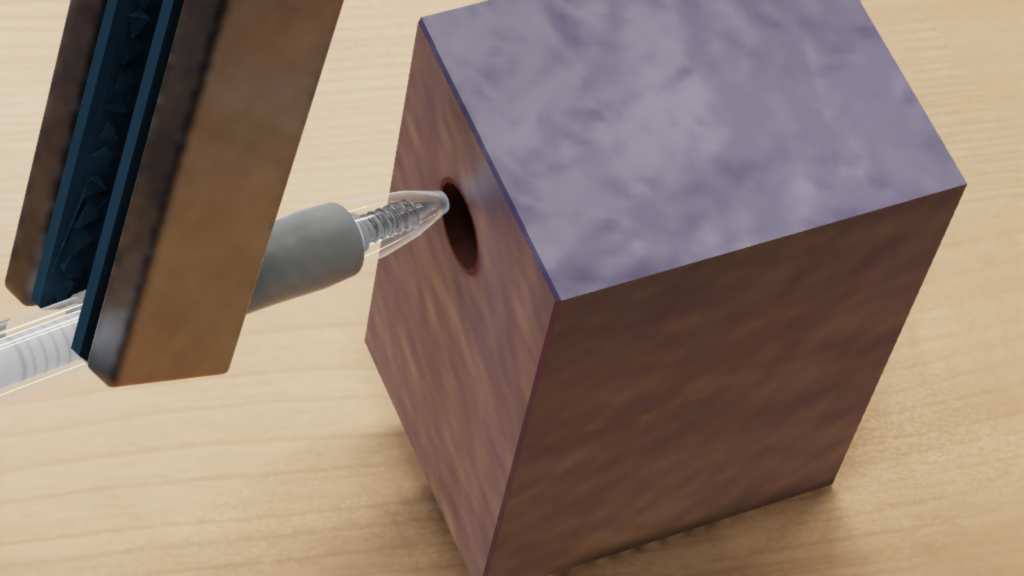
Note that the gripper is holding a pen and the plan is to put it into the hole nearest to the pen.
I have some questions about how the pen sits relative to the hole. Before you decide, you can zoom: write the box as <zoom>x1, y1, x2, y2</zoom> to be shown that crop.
<zoom>100, 0, 540, 440</zoom>
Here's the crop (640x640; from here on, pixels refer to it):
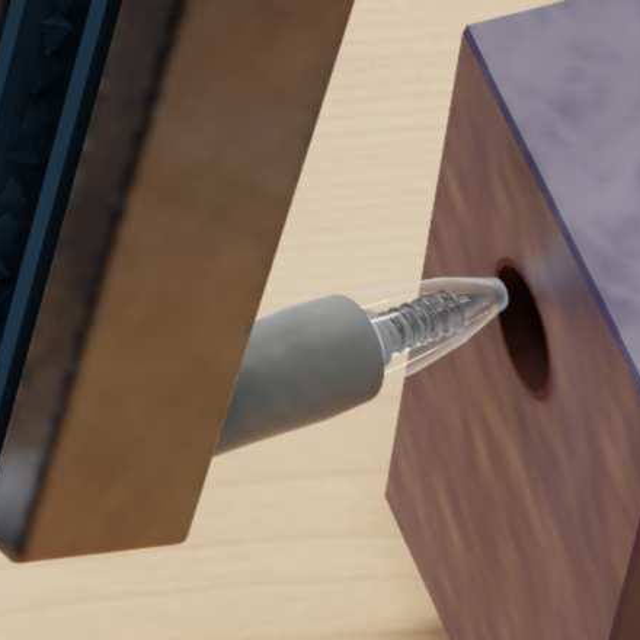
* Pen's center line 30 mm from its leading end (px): (245, 386)
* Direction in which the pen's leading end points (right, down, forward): [0.78, -0.31, 0.55]
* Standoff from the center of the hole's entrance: 1.8 mm
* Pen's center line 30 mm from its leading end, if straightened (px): (208, 371)
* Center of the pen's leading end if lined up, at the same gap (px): (505, 333)
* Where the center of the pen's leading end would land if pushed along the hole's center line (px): (515, 288)
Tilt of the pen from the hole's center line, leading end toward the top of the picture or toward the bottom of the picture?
Up
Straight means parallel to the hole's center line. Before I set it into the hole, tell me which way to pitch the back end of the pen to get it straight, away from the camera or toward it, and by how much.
Away from the camera by 15°
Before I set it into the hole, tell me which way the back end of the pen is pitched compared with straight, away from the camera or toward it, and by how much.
Toward the camera by 15°
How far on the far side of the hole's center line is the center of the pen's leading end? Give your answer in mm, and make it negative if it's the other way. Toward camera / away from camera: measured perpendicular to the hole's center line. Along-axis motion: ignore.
-1.2
